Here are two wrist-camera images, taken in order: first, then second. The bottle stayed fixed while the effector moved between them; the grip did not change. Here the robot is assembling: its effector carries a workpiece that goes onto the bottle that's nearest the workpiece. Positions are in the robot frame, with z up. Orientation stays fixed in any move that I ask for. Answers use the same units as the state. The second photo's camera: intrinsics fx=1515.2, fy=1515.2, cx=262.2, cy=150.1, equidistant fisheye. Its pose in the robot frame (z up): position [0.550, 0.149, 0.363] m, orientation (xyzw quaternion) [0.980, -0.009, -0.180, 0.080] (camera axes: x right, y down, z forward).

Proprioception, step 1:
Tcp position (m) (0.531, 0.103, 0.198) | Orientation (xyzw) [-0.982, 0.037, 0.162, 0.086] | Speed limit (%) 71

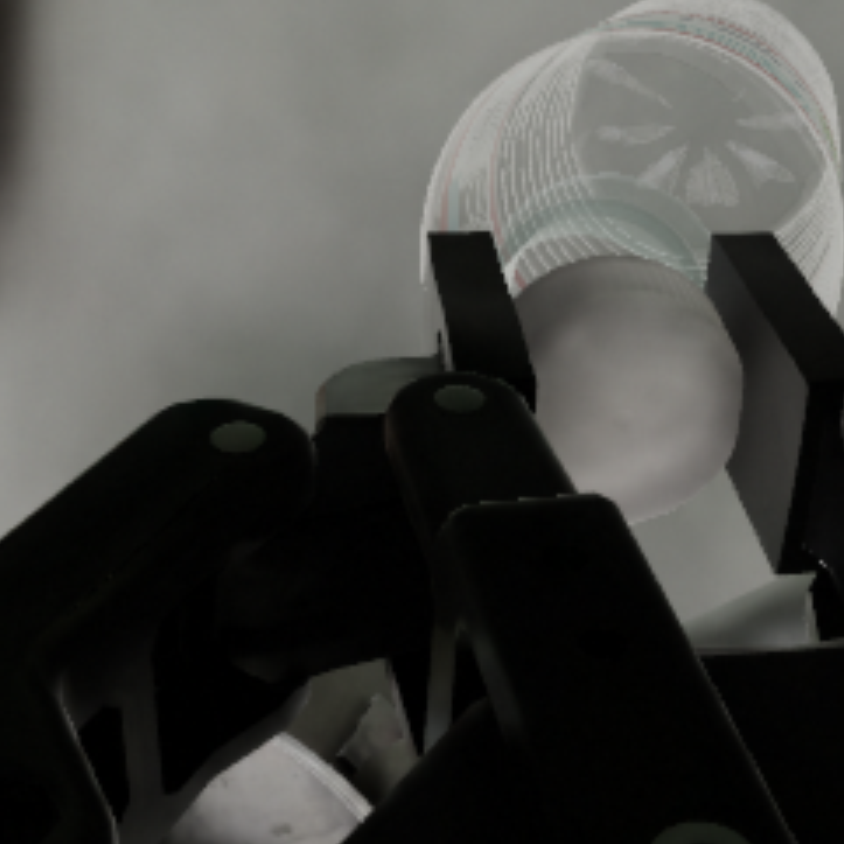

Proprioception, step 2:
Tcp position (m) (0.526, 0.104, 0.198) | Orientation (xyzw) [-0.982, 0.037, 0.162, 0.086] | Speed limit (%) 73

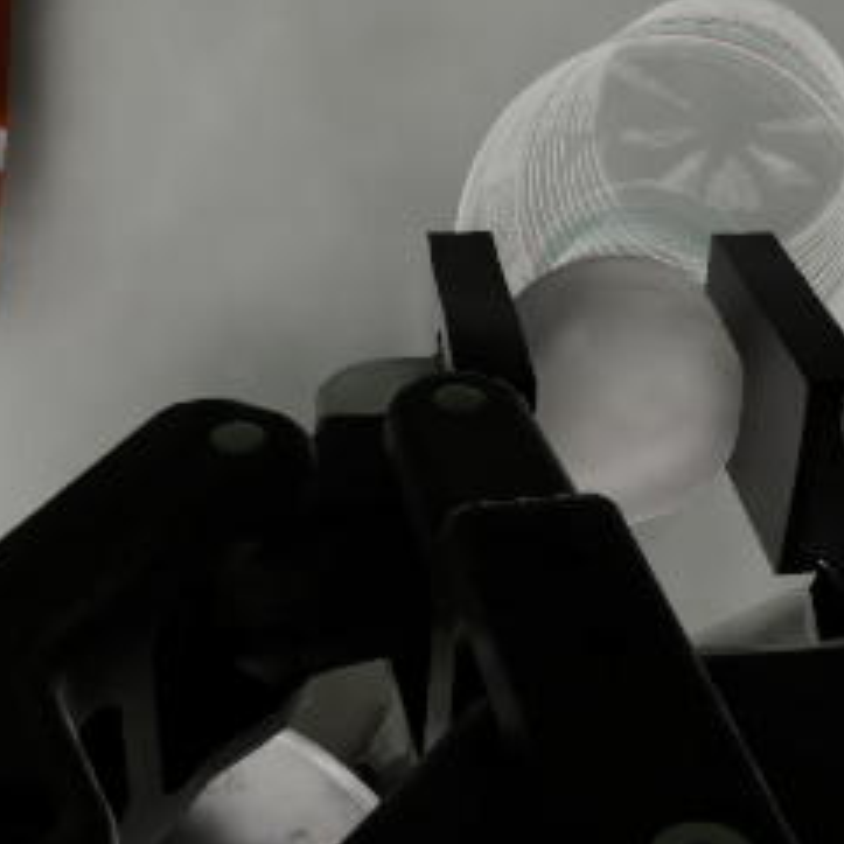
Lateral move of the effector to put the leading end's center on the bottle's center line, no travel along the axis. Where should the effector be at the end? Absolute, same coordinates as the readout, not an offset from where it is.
(0.527, 0.104, 0.198)
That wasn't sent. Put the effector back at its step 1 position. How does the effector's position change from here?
(0.005, -0.001, 0.000)
